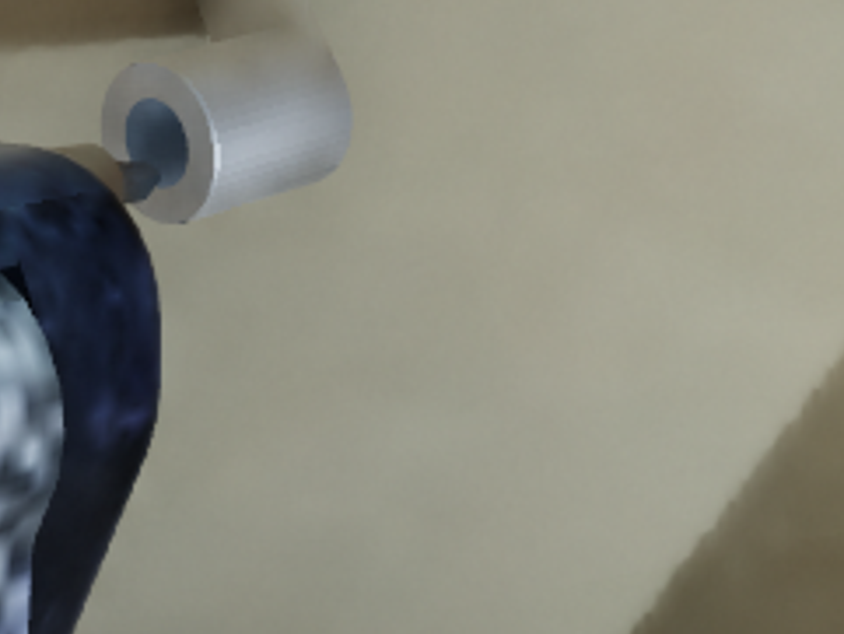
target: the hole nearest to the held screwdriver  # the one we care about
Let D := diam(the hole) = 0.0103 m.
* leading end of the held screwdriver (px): (158, 174)
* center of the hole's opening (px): (156, 143)
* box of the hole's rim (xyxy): [124, 98, 188, 188]
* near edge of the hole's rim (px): (185, 134)
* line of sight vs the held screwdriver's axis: 40°
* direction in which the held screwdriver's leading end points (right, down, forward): [0.67, -0.03, 0.74]
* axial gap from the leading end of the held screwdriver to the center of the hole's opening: 2.1 mm
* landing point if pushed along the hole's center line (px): (171, 170)
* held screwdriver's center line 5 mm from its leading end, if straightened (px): (125, 184)

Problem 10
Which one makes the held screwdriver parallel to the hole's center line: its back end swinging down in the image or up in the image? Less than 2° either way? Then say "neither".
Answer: down

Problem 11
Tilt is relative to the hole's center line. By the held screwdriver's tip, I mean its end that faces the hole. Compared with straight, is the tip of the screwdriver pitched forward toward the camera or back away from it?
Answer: The tip is pitched back away from the camera.

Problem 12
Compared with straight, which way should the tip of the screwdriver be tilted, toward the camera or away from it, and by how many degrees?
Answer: Toward the camera, 9°

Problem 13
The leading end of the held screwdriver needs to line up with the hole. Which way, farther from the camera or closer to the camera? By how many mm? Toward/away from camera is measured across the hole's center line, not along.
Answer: farther, 1.3 mm
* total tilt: 10°
